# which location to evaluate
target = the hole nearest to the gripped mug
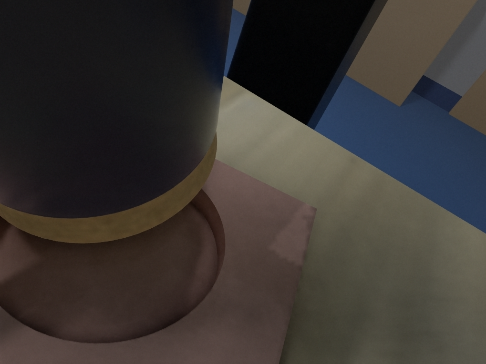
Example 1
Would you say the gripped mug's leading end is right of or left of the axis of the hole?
left

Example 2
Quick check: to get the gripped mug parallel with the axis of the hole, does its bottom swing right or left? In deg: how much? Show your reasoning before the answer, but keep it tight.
Bottom at (104, 139)
30 mm back along its center line: (82, 69)
If it were straight, that would be at (110, 60)
The difference has a component of 26.4 px left
At about 3.92 px/mm, that's 26.4 / 3.92 = 6.7 mm
Its upper end leans asin(6.7 / 30) = 13° that way, so its bottom points right
Answer: left, 13°

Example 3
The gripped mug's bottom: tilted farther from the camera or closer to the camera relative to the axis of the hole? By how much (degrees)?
farther, 11°

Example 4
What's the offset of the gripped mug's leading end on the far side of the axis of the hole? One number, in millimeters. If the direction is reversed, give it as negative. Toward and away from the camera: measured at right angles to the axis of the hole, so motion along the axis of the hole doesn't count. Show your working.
Bottom at (104, 139), hole at (116, 226)
Gap along the axis ≈ 20.0 mm
Pushed straight in, it lands at (102, 180)
Its miss has a component of 45.9 px farther from the camera
Scale that way ≈ 2.1 px/mm
Offset = 45.9 / 2.1 = 21.9 mm
Answer: 21.9
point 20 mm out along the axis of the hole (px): (121, 187)
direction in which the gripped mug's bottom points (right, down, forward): [-0.13, 0.54, 0.83]
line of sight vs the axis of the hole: 37°
